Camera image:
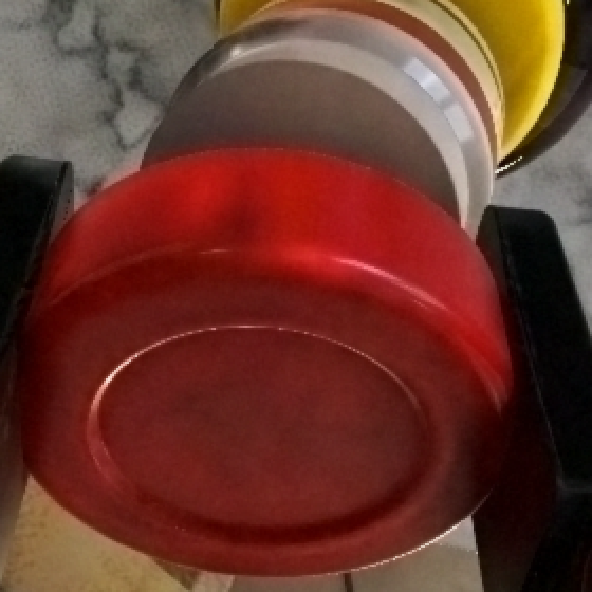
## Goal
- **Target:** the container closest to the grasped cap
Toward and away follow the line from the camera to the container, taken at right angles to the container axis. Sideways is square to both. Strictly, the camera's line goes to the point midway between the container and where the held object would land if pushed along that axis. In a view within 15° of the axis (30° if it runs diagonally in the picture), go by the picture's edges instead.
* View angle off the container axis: 25 degrees
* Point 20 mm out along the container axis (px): (248, 291)
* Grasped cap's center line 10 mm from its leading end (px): (260, 412)
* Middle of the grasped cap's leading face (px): (266, 326)
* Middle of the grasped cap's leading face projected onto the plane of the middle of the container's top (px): (323, 224)
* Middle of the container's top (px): (291, 221)

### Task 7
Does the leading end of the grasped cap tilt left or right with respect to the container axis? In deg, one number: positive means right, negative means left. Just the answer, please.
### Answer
-18

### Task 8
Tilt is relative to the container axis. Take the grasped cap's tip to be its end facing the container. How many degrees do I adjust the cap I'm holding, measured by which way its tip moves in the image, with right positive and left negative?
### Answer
18°

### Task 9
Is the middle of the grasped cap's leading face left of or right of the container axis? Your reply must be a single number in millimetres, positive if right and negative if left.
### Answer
+3.3

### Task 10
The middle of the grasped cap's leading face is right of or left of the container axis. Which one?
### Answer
Right
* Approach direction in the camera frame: [0.24, -0.28, 0.93]

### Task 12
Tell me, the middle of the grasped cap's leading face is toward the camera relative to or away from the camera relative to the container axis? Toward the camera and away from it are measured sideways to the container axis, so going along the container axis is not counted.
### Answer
Toward

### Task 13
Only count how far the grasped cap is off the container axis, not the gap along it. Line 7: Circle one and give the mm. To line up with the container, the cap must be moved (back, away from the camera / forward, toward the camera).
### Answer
Back, away from the camera, 1.8 mm

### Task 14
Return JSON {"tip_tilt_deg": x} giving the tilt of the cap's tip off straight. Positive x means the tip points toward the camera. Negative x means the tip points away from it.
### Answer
{"tip_tilt_deg": 14}

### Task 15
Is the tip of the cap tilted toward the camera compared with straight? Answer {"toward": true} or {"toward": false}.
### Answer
{"toward": true}
